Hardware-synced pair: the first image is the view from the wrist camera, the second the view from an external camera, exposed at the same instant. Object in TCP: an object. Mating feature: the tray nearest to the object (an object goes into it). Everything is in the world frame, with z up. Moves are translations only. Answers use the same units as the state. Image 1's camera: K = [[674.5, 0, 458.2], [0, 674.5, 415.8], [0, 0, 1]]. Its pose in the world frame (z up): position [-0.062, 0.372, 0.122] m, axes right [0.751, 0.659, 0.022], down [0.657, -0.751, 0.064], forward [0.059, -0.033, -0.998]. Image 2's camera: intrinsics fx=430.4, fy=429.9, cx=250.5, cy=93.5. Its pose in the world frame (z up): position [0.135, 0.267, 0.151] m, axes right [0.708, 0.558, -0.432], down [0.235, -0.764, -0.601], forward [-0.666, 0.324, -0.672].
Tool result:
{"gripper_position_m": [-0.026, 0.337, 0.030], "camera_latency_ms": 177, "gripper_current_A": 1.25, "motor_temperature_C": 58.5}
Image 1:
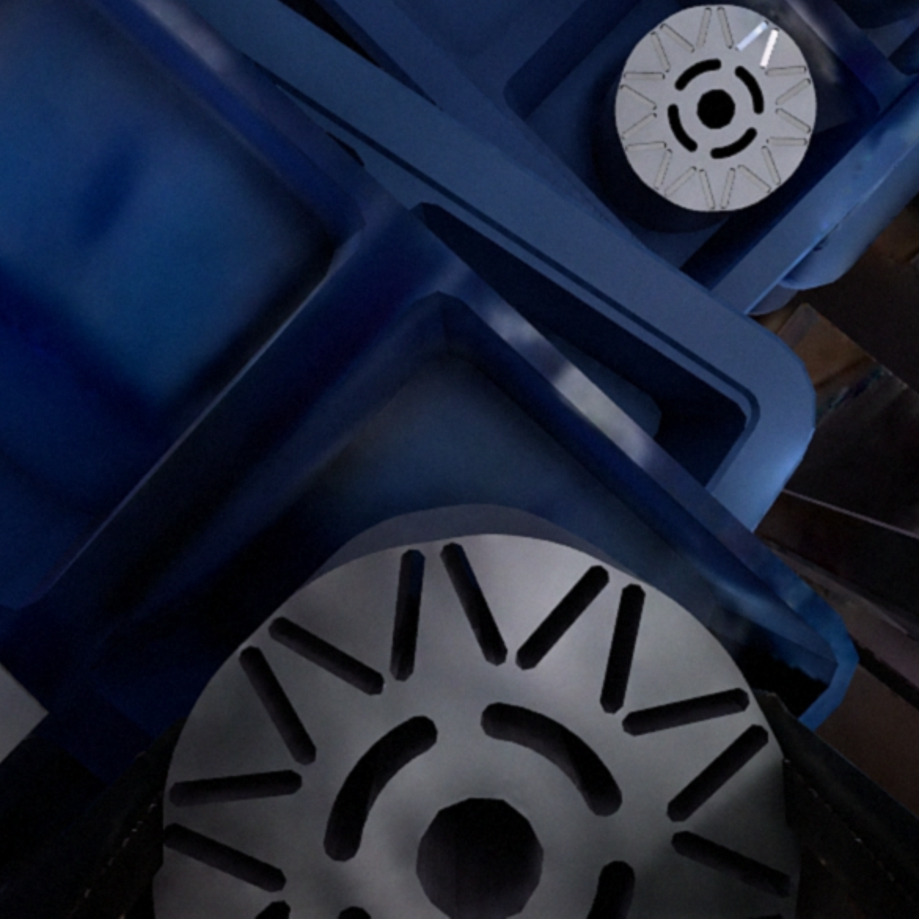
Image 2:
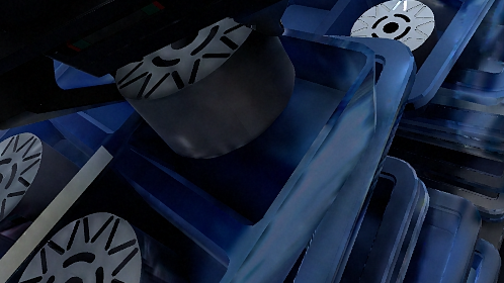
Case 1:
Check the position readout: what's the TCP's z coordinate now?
0.030 m

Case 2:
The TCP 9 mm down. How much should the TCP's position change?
[0.000, 0.000, -0.009]

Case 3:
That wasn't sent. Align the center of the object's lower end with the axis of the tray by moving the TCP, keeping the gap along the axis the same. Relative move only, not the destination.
[-0.003, 0.003, 0.000]
